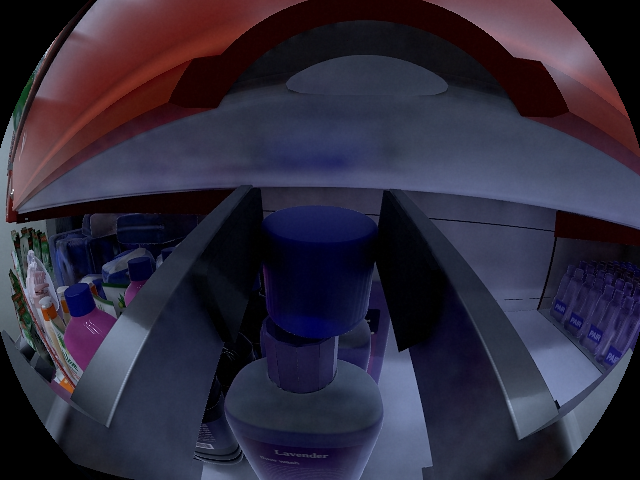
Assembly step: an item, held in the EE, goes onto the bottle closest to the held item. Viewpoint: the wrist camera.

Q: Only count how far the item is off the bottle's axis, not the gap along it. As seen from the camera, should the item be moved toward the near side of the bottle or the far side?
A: far
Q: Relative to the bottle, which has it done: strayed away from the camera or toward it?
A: toward
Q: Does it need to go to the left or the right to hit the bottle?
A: left
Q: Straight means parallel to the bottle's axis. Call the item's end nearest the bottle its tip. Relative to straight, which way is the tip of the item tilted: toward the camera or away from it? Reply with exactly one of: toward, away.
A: away
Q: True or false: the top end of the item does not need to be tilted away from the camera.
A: False
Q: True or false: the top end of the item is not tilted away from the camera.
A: True
